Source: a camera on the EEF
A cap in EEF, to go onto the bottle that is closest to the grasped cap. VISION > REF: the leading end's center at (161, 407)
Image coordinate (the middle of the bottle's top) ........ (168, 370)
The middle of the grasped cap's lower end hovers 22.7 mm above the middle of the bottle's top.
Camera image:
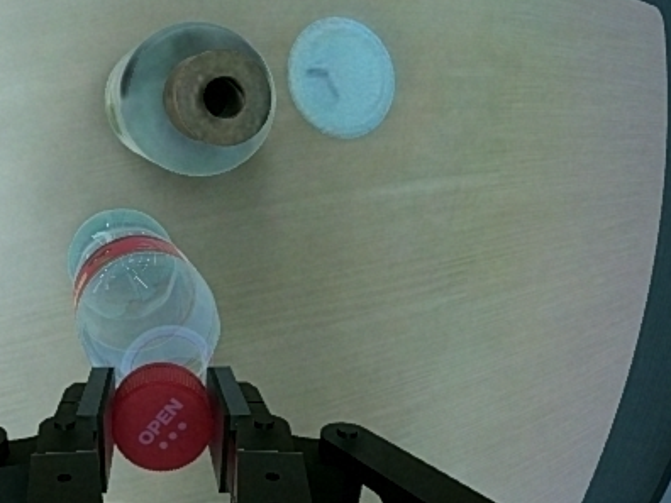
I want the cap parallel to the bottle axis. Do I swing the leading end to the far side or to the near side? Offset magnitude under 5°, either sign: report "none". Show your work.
Leading end at (161, 407)
10 mm back along its center line: (161, 422)
If it were straight, that would be at (167, 426)
The difference has a component of 5.7 px to the near side
At about 2.85 px/mm, that's 5.7 / 2.85 = 2.0 mm
Its tail end leans asin(2.0 / 10) = 12° that way, so its leading end points to the far side
Final answer: near side

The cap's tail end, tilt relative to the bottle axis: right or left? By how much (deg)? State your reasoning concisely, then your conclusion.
Leading end at (161, 407)
10 mm back along its center line: (161, 422)
If it were straight, that would be at (167, 426)
The difference has a component of 4.1 px left
At about 3.55 px/mm, that's 4.1 / 3.55 = 1.2 mm
Its tail end leans asin(1.2 / 10) = 7° that way, so its leading end points right
Final answer: 7° left

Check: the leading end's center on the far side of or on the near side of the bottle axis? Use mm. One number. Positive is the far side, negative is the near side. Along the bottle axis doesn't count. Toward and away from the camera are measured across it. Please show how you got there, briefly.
Leading end at (161, 407), bottle at (168, 370)
Gap along the axis ≈ 22.7 mm
Pushed straight on, it lands at (148, 371)
Its miss has a component of 5.8 px to the near side
Scale that way ≈ 2.56 px/mm
Offset = 5.8 / 2.56 = 2.3 mm
Final answer: -2.3

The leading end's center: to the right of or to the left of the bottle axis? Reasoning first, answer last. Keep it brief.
Leading end at (161, 407), bottle at (168, 370)
Gap along the axis ≈ 22.7 mm
Pushed straight on, it lands at (148, 371)
Its miss has a component of 18.9 px left
Scale that way ≈ 2.97 px/mm
Offset = 18.9 / 2.97 = 6.4 mm
Final answer: left
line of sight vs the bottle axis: 31°
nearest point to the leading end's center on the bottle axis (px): (183, 405)
